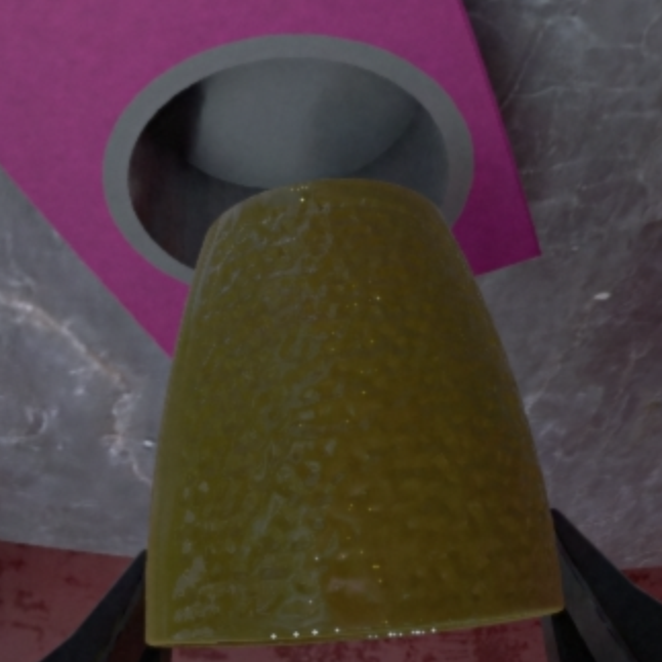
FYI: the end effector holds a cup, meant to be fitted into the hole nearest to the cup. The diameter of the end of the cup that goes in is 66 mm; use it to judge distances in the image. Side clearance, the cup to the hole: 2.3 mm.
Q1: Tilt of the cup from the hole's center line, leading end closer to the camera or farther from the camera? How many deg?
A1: Closer, 15 deg

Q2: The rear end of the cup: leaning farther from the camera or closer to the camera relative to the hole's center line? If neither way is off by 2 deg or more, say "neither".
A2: Farther

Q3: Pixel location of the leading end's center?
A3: (324, 238)

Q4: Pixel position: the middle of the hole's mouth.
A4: (289, 188)

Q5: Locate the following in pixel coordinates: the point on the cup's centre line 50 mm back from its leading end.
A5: (345, 478)

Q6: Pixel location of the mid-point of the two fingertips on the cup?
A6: (351, 565)

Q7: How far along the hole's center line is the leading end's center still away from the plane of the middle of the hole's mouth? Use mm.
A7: 15 mm

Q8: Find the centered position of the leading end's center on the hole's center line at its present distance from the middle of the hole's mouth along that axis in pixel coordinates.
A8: (292, 239)

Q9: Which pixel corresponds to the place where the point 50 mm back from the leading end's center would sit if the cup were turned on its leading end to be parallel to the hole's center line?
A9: (342, 455)

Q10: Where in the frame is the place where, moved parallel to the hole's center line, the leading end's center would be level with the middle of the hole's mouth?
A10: (319, 188)

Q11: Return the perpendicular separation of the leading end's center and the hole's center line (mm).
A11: 7 mm

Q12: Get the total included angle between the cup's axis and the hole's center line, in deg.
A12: 15 deg
